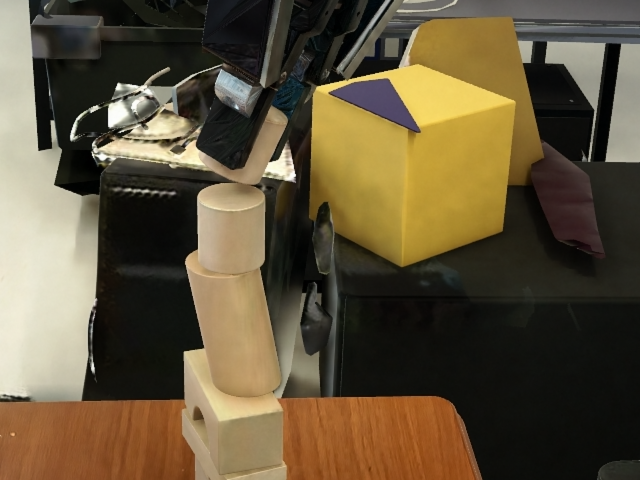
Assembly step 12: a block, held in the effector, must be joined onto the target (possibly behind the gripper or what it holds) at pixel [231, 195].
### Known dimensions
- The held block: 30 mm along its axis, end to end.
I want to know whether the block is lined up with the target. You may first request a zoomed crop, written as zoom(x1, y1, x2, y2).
zoom(170, 100, 310, 240)
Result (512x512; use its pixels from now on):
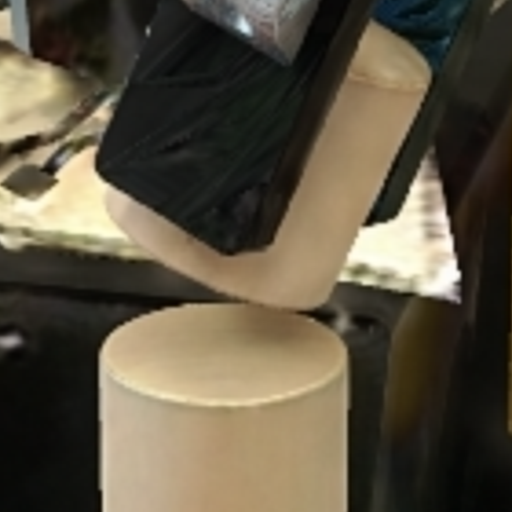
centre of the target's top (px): [225, 349]
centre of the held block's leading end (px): [214, 248]
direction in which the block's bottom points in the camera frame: [-0.43, 0.84, 0.33]
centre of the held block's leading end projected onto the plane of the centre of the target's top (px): [214, 312]
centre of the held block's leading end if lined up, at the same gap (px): [226, 285]

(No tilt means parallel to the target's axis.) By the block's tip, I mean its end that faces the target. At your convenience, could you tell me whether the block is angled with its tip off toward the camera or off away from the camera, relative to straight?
Toward

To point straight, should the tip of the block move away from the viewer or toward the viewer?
away

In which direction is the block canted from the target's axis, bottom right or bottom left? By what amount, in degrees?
left, 24°

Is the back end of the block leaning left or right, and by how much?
Right, 24°

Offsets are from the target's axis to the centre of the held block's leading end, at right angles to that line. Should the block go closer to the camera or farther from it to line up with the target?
Closer

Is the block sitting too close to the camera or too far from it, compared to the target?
Too far
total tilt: 24°
